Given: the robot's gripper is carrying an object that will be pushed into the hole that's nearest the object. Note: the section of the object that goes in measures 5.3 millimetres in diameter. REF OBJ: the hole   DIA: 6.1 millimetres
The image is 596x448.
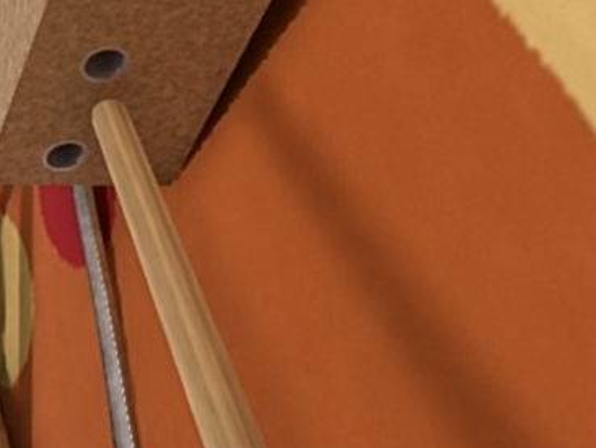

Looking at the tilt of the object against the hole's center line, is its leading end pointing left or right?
left
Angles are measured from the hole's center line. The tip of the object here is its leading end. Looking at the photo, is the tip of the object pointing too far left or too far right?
It's pointing too far left.
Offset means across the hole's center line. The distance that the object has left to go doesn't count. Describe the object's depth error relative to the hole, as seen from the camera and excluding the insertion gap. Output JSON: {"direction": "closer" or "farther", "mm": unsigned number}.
{"direction": "farther", "mm": 3}
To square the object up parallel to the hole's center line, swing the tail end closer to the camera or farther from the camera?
farther
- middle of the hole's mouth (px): (105, 64)
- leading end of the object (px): (107, 110)
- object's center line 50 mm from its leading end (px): (208, 376)
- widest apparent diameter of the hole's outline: 42 px
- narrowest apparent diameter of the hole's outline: 28 px
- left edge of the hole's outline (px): (84, 70)
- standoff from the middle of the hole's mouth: 6 mm
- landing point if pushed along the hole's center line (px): (99, 82)
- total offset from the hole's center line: 4 mm
